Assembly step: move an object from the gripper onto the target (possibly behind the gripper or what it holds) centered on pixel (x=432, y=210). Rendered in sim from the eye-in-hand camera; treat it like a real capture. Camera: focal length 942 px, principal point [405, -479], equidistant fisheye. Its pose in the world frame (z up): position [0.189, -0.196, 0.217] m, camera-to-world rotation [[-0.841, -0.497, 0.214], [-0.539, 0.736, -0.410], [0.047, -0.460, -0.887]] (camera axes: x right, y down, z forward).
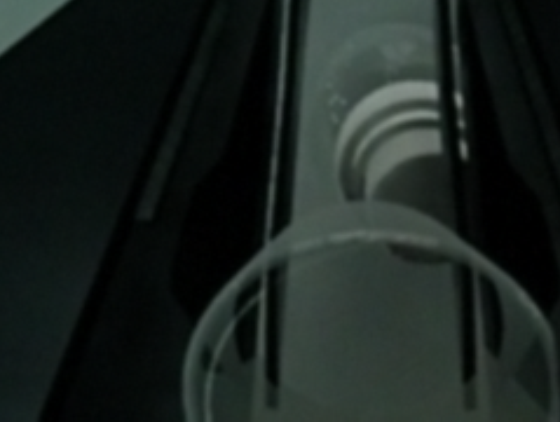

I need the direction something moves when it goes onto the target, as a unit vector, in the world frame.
[0.00, 0.00, -1.00]

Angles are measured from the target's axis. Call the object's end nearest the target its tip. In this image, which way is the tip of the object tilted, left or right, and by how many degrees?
Left, 2 degrees

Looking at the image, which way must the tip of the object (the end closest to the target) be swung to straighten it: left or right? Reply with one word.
right

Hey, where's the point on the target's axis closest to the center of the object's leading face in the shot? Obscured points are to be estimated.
[437, 225]

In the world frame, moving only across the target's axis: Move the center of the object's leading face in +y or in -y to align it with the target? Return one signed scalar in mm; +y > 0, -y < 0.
-11.6

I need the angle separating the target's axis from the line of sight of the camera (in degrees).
15 degrees

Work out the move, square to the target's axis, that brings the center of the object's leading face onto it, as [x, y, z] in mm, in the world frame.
[-0.8, -11.6, 0.0]

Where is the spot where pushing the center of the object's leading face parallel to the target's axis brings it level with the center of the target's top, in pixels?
[366, 288]

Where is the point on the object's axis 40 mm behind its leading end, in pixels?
[374, 397]

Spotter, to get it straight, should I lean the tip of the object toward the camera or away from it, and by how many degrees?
Toward the camera, 11°

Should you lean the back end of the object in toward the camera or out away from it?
away

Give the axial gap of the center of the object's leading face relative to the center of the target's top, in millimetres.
6.7 mm

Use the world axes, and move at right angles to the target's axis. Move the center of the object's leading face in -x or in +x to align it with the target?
-x

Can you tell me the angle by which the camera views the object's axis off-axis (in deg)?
9 degrees

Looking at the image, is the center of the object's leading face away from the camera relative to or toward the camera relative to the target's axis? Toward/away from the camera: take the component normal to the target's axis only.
Away

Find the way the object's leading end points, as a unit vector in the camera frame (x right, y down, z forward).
[-0.05, 0.63, 0.78]

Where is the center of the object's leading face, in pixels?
[366, 308]
